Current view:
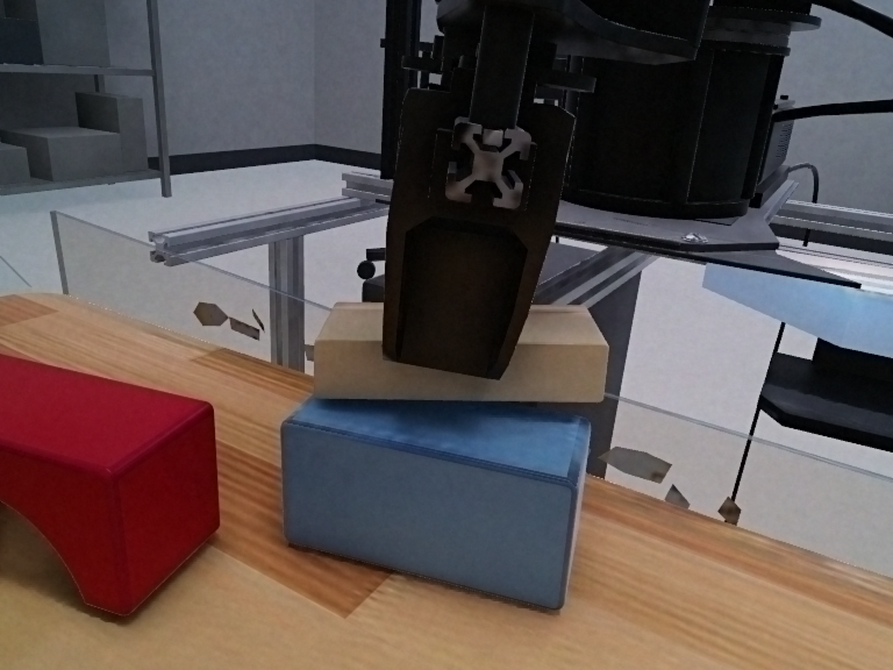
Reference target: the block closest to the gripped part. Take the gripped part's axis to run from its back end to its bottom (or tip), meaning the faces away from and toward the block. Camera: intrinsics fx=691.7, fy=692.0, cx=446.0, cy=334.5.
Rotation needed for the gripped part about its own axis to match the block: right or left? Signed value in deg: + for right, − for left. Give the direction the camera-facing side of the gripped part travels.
-16
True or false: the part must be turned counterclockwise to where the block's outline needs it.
False
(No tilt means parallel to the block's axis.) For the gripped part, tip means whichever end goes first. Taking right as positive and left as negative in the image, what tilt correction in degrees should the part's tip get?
-3°
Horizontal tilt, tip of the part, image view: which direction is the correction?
Left
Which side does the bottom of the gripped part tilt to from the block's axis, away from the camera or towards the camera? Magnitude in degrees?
towards, 1°
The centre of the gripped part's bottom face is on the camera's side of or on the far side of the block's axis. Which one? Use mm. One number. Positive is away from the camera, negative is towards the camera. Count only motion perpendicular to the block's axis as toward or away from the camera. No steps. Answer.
13.5
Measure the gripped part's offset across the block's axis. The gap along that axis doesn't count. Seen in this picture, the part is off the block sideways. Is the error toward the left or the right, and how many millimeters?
Toward the right, 2.9 mm
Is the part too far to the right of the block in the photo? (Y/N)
Y
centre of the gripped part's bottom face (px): [458, 376]
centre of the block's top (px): [441, 418]
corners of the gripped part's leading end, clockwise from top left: [333, 353], [582, 357], [603, 403], [313, 398]
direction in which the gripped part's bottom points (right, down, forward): [-0.01, 0.94, 0.35]
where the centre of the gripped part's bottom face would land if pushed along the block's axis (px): [456, 390]
